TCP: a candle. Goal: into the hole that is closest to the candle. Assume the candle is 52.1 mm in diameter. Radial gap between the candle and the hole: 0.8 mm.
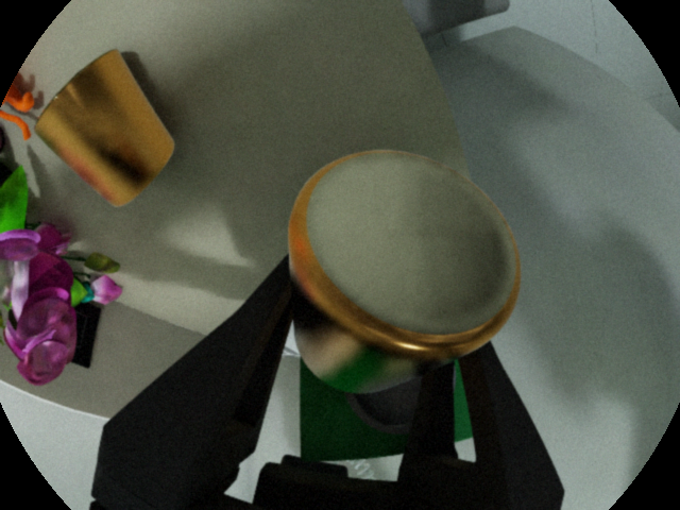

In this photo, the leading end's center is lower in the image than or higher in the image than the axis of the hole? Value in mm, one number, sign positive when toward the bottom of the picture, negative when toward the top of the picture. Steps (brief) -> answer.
Leading end at [361, 326], hole at [403, 374]
Gap along the axis ≈ 31.1 mm
Pushed straight in, it lands at [349, 344]
Its miss has a component of 31.2 px toward the top of the picture
Scale that way ≈ 1.93 px/mm
Offset = 31.2 / 1.93 = 16.2 mm
Final answer: -16.2
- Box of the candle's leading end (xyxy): [294, 268, 424, 393]
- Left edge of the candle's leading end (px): [294, 324]
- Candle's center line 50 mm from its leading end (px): [402, 258]
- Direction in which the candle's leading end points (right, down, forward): [-0.10, 0.54, 0.84]
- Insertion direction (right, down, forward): [-0.11, 0.55, 0.83]
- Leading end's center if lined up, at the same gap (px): [430, 364]
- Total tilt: 1°
